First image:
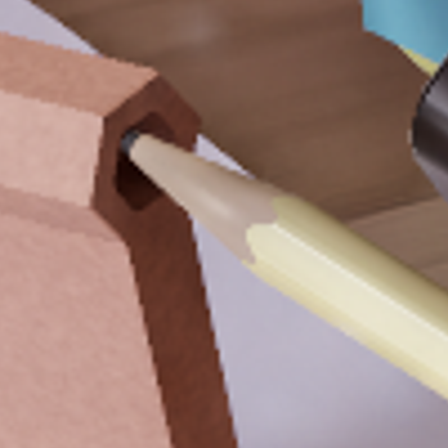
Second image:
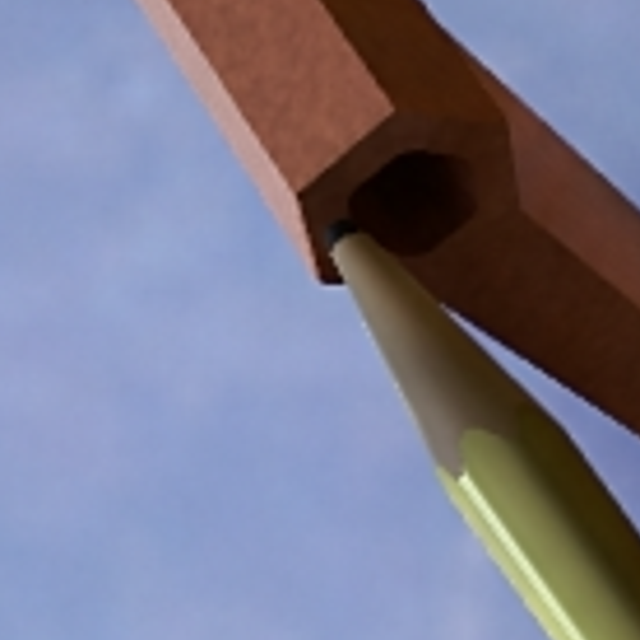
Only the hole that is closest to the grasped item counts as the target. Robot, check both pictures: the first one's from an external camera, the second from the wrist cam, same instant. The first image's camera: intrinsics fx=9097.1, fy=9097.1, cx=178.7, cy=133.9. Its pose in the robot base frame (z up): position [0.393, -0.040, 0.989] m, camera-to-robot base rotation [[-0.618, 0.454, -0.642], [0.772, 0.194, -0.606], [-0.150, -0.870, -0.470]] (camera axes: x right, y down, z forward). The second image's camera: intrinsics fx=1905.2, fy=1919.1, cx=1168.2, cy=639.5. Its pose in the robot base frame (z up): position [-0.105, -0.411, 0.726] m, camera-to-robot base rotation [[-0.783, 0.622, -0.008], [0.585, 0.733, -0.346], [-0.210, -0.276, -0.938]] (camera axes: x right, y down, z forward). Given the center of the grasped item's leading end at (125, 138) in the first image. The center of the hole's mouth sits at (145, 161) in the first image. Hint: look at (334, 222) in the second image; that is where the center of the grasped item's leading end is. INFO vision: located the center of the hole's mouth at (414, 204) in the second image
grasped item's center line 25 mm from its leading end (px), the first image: (358, 286)
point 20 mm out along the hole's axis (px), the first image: (335, 209)
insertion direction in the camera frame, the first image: [-0.77, -0.19, 0.61]
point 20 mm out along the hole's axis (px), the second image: (572, 436)
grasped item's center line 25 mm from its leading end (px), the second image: (586, 571)
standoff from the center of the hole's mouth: 1.5 mm
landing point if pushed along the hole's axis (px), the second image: (322, 205)
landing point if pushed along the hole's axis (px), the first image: (110, 134)

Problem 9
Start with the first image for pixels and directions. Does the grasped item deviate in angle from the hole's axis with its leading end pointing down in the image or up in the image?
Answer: up

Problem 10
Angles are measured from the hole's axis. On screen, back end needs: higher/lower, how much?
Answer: Higher, 16°

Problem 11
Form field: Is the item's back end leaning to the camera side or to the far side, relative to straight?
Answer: The back end leans 10° to the far side.

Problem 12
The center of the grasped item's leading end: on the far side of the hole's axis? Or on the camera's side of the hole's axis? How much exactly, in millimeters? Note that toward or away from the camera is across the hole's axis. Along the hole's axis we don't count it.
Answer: camera's side, 5.5 mm

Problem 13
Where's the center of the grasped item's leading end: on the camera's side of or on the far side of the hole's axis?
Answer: camera's side

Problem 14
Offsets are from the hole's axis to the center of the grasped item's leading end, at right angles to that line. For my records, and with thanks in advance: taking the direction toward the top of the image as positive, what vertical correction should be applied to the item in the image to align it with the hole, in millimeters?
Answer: -1.5 mm

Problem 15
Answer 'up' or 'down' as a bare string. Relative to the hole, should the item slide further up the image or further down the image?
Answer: down
